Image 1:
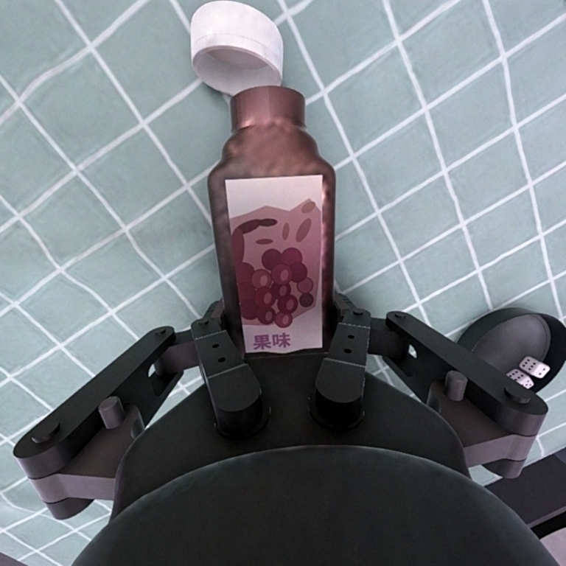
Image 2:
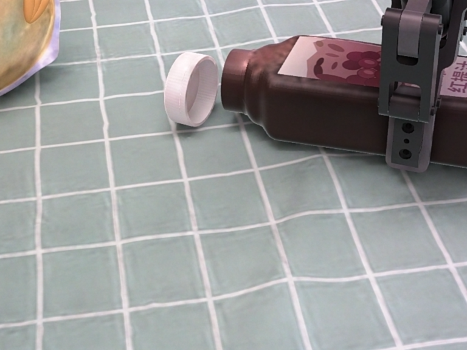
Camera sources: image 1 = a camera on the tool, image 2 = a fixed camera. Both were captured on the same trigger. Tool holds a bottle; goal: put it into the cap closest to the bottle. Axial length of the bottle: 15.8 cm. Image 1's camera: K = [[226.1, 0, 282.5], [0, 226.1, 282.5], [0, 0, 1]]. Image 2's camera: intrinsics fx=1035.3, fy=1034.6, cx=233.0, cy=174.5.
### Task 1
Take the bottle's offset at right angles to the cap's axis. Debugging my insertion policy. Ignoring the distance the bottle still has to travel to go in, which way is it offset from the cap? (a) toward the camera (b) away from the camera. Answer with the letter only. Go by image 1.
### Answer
a

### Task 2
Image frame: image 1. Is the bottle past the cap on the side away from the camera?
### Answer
No

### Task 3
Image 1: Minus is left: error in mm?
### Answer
14 mm

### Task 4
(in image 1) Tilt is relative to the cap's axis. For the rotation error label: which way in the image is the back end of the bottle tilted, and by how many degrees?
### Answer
Right, 7°
